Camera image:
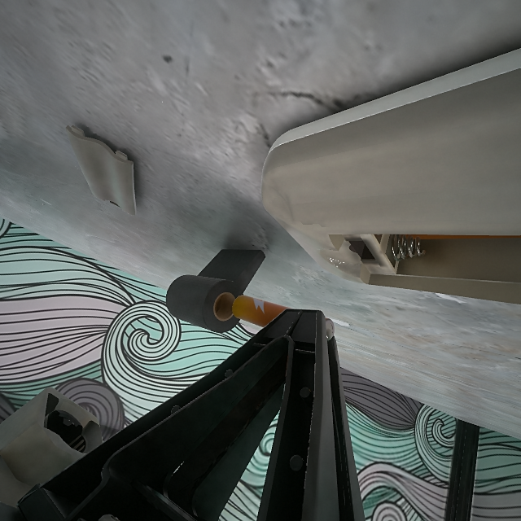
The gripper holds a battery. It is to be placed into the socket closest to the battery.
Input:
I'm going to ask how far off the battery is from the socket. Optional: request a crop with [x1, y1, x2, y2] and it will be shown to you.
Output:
[170, 250, 270, 350]
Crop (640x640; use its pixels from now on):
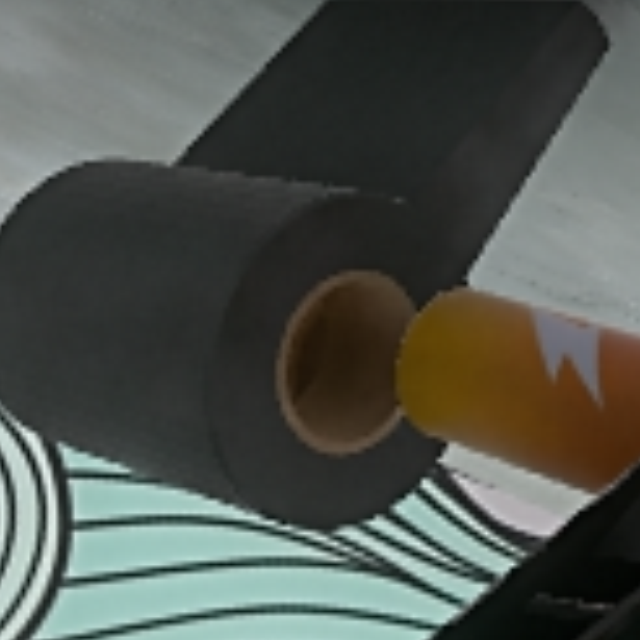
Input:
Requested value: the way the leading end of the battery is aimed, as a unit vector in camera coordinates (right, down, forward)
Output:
[-0.72, -0.10, 0.69]
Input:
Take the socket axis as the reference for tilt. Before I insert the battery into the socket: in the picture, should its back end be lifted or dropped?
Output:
Lifted
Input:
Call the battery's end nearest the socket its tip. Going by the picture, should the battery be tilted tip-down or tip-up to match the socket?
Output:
tip-down
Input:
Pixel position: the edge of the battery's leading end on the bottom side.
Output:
(425, 433)
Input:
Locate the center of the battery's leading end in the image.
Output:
(447, 359)
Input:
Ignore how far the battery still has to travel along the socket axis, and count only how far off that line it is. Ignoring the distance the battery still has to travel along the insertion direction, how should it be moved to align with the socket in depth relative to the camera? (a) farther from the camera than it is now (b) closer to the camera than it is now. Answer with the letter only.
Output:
b
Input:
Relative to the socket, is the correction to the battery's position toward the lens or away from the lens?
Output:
Toward the lens
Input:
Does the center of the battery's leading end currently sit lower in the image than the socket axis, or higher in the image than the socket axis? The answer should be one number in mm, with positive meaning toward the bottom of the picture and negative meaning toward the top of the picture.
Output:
-1.6
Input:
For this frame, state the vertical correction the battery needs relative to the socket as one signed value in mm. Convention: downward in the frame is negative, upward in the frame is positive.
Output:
-1.6 mm
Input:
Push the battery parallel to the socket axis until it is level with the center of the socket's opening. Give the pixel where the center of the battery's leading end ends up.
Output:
(389, 346)
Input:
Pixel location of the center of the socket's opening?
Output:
(352, 361)
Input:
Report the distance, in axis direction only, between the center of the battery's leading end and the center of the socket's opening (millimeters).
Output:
6.1 mm
